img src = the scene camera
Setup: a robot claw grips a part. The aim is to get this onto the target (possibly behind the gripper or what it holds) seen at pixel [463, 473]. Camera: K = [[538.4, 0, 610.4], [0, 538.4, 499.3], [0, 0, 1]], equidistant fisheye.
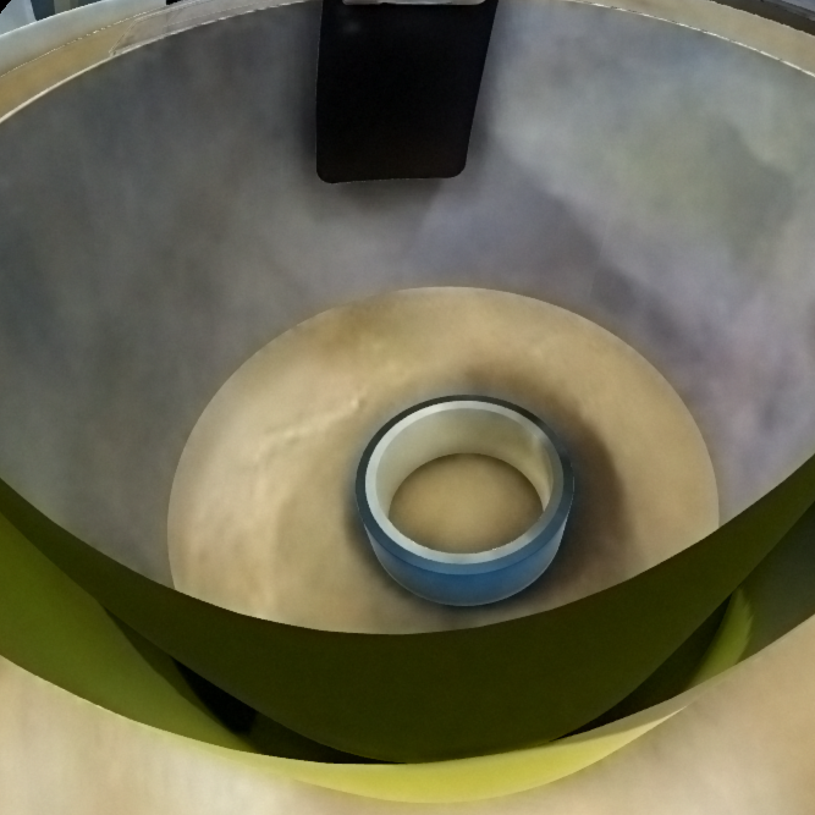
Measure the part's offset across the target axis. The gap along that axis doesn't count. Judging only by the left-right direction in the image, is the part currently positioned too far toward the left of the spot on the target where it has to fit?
Yes

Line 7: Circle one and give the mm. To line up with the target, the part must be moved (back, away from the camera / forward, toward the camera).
Back, away from the camera, 4.4 mm

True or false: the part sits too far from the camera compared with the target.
False
